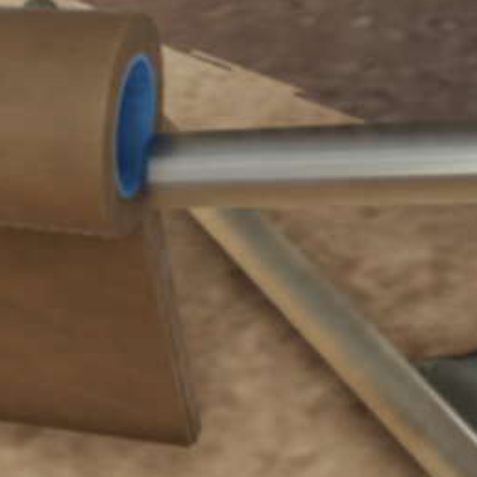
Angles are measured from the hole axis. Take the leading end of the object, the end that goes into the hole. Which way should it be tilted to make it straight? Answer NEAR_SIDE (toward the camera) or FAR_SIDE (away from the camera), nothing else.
NEAR_SIDE
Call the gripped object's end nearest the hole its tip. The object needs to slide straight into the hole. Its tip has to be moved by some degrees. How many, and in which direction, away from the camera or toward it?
4 degrees, toward the camera.
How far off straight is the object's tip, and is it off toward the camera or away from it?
4°, away from the camera
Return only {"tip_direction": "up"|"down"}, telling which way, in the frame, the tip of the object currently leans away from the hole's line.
{"tip_direction": "down"}
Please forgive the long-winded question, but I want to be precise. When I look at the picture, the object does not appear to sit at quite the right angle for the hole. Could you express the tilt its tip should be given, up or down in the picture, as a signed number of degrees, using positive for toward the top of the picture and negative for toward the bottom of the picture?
+6°
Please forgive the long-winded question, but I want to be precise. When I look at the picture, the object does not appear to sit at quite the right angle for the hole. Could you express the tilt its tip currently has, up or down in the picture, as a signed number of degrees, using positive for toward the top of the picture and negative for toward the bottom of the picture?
-6°
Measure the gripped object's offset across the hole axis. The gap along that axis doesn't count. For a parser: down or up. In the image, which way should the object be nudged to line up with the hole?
up
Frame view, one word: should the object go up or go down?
up
